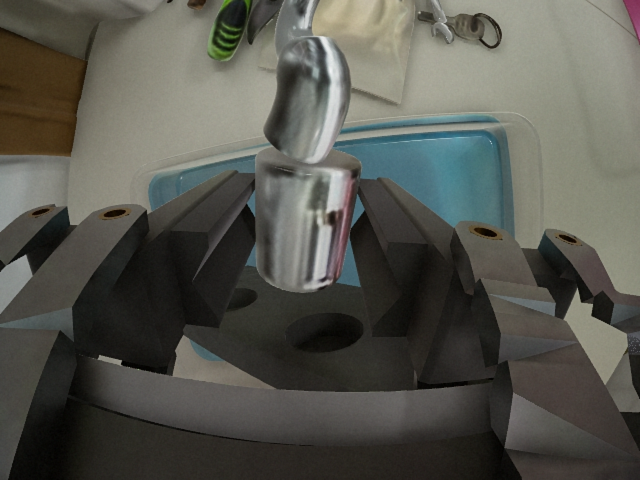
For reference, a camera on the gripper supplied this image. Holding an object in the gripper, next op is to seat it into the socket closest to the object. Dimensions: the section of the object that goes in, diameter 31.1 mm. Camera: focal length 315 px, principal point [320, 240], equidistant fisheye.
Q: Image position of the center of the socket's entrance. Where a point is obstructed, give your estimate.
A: [324, 330]

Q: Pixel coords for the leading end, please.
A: [299, 265]

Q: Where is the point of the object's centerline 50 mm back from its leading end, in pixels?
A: [312, 124]

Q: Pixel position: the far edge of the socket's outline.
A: [321, 313]

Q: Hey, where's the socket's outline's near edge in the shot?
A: [327, 352]

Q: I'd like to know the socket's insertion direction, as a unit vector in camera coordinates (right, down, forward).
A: [0.09, 0.97, 0.23]

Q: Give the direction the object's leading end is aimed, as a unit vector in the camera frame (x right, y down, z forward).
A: [-0.11, 0.86, 0.50]

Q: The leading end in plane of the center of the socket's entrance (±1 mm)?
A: No

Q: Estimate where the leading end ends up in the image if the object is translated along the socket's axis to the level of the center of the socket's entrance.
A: [308, 340]

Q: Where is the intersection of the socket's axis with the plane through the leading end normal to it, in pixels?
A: [316, 258]

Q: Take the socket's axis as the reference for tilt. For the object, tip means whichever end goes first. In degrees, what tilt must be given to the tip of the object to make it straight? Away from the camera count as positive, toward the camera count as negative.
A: -18°

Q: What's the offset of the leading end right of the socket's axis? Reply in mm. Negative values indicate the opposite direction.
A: -6.7

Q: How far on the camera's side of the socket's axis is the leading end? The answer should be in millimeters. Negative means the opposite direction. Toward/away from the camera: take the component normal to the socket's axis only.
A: 6.2

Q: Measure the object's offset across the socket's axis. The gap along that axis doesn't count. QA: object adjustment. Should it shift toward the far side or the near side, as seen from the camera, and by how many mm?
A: Far side, 6.2 mm

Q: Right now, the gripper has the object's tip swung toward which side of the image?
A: Left

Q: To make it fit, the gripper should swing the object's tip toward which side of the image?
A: Right
